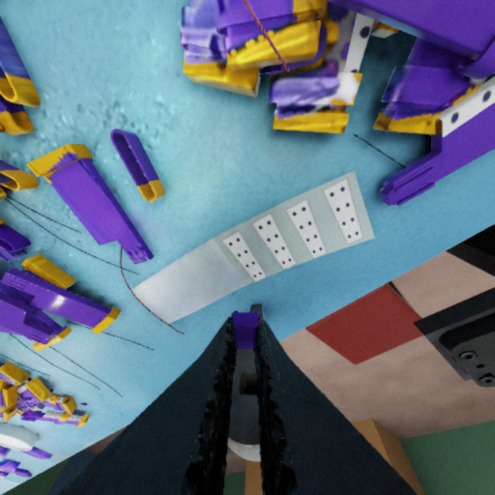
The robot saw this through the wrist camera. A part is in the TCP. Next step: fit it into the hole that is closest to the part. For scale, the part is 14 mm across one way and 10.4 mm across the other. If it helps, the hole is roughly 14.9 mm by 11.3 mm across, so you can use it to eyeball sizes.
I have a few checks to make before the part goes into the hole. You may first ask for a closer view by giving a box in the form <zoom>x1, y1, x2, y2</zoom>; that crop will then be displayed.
<zoom>170, 280, 330, 440</zoom>
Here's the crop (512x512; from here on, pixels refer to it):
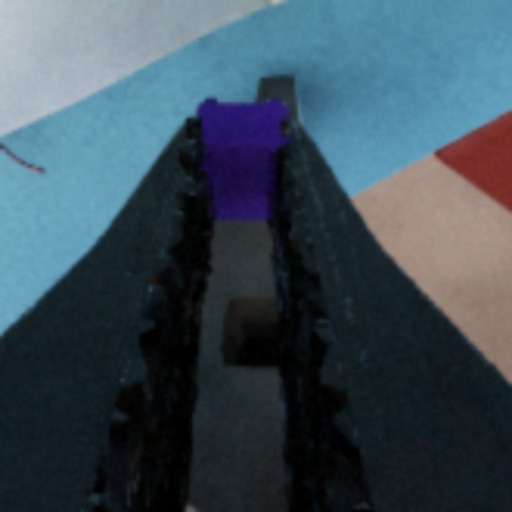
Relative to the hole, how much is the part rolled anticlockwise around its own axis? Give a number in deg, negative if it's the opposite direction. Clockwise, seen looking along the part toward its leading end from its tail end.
3
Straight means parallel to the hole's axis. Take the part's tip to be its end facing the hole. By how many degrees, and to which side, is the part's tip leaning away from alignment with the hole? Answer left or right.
7 degrees, left
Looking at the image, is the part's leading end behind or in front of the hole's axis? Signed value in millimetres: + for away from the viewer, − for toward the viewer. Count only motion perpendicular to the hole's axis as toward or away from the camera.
6.7
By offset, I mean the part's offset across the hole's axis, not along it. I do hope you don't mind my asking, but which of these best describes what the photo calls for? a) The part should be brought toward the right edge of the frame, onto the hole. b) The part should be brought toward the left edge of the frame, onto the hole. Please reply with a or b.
b
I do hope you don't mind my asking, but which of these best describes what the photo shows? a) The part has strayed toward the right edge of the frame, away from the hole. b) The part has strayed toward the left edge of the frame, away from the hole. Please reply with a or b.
a
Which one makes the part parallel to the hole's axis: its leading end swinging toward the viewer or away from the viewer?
toward
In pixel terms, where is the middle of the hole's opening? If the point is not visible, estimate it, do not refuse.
[263, 330]
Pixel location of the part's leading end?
[242, 200]
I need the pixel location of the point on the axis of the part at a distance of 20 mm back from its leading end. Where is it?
[242, 136]
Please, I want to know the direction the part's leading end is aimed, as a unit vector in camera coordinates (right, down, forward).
[0.00, 0.80, 0.59]
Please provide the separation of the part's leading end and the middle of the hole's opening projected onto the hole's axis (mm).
26.2 mm
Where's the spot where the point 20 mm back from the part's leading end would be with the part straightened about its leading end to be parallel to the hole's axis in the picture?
[220, 118]
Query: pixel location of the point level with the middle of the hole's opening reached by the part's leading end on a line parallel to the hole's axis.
[266, 287]
